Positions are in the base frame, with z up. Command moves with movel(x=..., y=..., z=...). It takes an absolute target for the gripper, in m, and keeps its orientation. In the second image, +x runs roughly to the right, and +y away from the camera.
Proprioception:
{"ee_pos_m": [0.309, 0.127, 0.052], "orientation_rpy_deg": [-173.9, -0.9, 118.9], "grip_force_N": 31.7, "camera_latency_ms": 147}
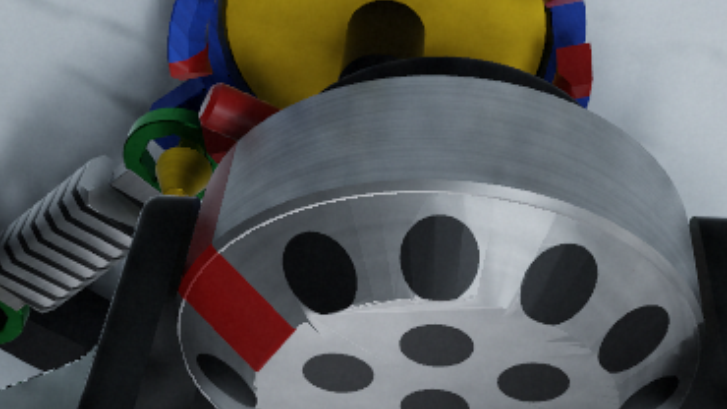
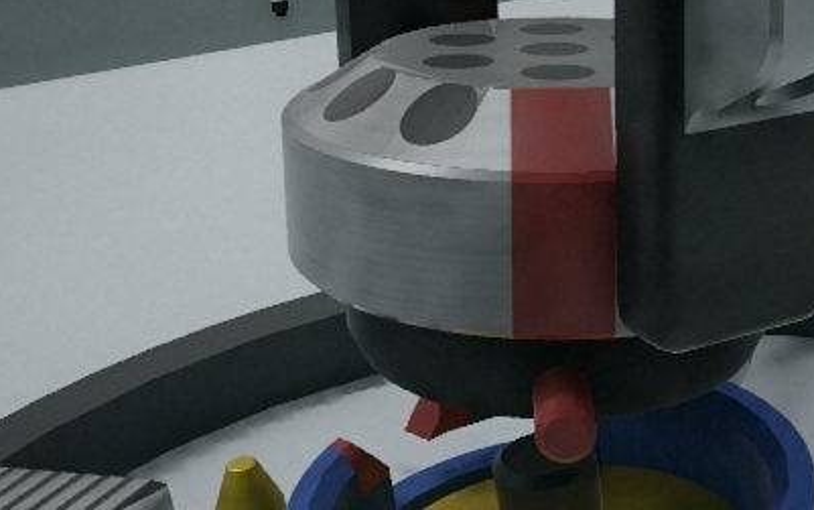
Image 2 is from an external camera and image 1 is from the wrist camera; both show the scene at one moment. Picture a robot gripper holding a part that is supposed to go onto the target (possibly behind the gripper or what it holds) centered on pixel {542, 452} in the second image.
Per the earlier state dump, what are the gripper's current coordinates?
[0.309, 0.127, 0.052]
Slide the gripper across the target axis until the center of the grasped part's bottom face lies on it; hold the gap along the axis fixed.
movel(x=0.306, y=0.114, z=0.052)
